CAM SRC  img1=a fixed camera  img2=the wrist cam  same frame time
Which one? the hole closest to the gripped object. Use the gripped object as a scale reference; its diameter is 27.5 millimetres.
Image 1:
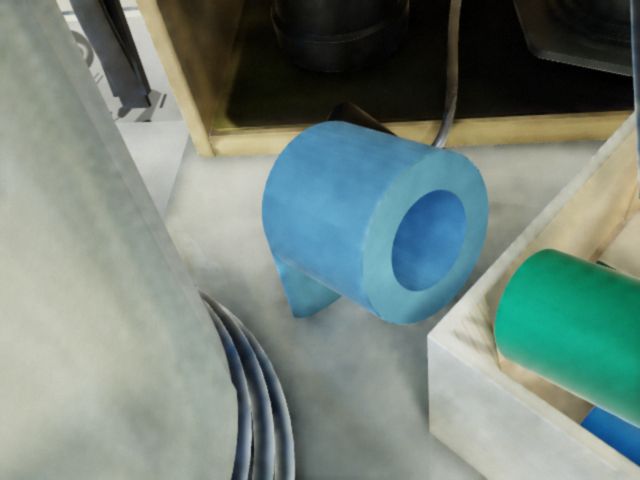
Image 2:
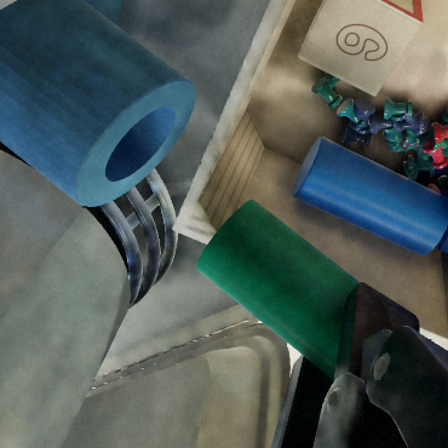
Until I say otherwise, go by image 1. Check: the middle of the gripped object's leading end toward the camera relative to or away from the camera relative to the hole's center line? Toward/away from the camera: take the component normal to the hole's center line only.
toward

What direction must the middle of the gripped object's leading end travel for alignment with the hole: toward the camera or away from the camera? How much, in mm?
away, 5 mm

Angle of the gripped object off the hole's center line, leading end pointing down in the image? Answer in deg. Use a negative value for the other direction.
0.9
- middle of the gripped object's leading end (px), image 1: (531, 304)
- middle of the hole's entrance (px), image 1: (430, 241)
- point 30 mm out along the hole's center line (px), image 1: (521, 279)
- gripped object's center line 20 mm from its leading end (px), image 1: (613, 340)
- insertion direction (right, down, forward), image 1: [-0.61, -0.31, 0.73]
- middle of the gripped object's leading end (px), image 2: (224, 232)
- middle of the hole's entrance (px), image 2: (142, 144)
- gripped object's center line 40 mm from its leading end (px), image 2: (324, 311)
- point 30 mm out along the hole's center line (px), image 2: (215, 201)
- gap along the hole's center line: 38 mm
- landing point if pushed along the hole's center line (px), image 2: (132, 161)
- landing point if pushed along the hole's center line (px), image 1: (412, 251)

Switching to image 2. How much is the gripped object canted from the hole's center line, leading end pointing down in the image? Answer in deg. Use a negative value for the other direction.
-0.4

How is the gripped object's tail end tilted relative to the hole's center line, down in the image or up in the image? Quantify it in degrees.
down, 0.4 degrees
